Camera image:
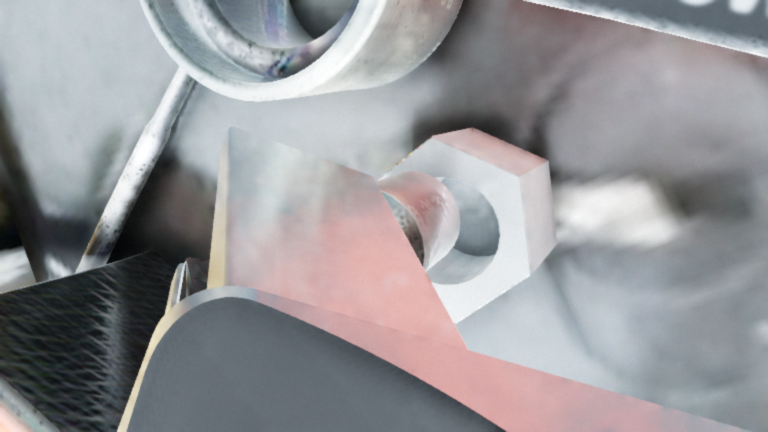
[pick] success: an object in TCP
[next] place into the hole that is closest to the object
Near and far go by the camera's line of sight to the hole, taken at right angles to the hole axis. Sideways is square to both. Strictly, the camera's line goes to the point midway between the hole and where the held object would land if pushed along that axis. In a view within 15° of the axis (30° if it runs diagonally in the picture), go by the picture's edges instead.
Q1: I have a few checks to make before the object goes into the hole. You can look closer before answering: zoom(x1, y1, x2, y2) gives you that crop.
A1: zoom(280, 120, 570, 410)
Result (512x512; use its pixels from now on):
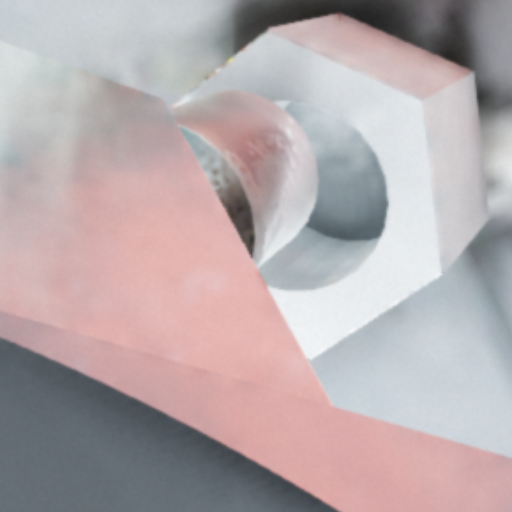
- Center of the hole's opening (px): (288, 197)
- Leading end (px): (234, 174)
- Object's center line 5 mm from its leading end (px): (218, 183)
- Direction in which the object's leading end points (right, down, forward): [0.40, -0.20, 0.90]
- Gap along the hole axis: 12 mm
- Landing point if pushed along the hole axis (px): (268, 157)
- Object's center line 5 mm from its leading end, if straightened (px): (218, 182)
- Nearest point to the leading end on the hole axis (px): (256, 216)
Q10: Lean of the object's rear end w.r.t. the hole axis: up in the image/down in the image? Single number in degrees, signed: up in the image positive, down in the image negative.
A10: -1
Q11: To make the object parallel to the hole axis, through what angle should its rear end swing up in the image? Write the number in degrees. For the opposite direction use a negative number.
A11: 1
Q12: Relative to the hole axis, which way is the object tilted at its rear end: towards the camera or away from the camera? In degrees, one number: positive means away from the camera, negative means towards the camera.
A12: 2
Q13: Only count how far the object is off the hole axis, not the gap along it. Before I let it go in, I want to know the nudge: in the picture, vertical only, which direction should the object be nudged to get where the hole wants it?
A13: Down
